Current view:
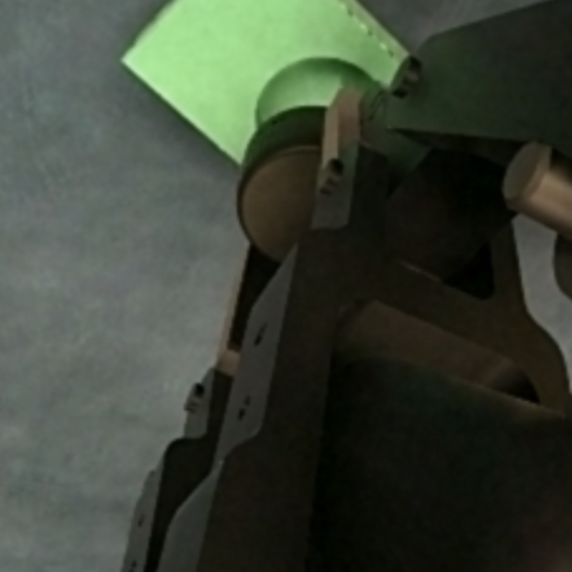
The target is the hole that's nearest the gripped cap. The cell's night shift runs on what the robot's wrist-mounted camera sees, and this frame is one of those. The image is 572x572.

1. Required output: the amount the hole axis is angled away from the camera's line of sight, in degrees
24.4°
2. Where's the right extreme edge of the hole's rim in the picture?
x=388, y=119
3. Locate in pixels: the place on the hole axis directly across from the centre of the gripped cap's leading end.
x=322, y=162
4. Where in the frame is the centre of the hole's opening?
x=321, y=119
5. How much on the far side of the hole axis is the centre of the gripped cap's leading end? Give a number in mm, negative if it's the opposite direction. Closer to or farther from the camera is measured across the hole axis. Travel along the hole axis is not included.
1.6
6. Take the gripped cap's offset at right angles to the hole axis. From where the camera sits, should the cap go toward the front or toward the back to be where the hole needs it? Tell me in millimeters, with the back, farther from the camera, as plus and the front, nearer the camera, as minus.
-1.6 mm
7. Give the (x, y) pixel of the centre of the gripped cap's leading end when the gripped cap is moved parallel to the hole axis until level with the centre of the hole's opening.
x=312, y=126
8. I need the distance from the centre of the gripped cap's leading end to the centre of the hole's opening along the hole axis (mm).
20.9 mm
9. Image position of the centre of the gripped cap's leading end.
x=312, y=169
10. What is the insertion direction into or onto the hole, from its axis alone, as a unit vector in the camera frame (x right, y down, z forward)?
[-0.07, -0.43, 0.90]
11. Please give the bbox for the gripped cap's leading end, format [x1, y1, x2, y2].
[242, 104, 382, 227]
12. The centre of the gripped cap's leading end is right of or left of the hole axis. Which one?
left
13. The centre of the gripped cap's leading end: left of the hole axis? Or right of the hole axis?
left
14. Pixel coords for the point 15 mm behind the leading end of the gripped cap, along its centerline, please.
x=311, y=207
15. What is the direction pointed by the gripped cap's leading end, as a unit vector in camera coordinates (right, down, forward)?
[-0.05, -0.43, 0.90]
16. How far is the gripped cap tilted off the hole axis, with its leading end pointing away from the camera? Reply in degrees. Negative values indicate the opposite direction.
-0.2
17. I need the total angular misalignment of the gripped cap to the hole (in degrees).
1.0°
